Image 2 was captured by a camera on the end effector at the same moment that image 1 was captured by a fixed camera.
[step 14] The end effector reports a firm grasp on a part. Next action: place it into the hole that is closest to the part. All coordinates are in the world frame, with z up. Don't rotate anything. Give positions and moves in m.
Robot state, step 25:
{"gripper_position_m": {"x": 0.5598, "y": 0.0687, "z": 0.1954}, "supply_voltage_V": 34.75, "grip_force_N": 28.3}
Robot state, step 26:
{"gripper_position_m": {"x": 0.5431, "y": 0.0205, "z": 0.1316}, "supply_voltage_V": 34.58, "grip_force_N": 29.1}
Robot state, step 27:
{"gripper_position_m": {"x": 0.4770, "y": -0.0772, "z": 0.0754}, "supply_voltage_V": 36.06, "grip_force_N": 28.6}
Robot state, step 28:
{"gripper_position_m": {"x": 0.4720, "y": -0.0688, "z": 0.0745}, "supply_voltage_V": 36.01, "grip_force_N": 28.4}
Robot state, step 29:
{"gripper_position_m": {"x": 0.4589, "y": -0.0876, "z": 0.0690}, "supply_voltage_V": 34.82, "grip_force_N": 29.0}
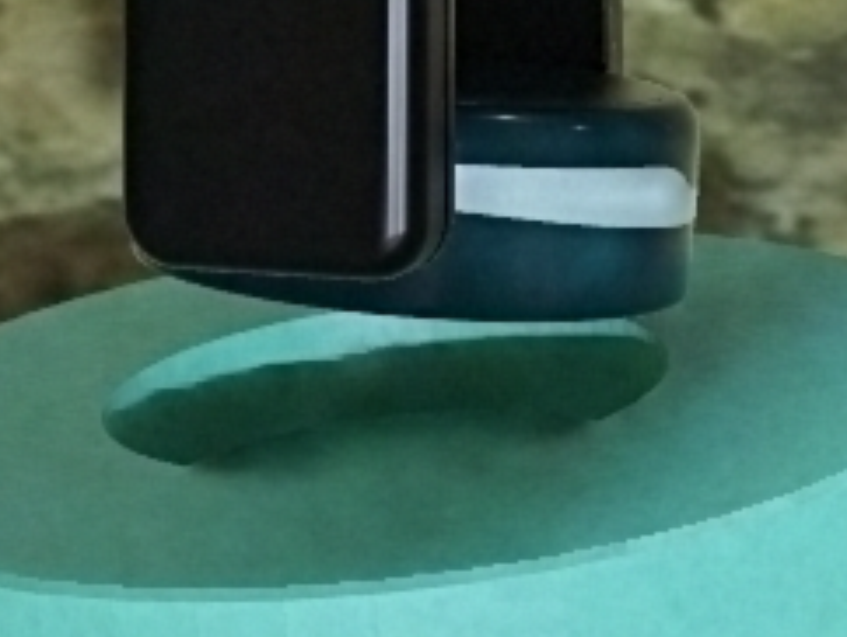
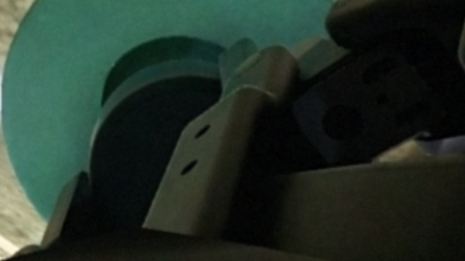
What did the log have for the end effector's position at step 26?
{"x": 0.5431, "y": 0.0205, "z": 0.1316}

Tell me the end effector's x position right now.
0.4589
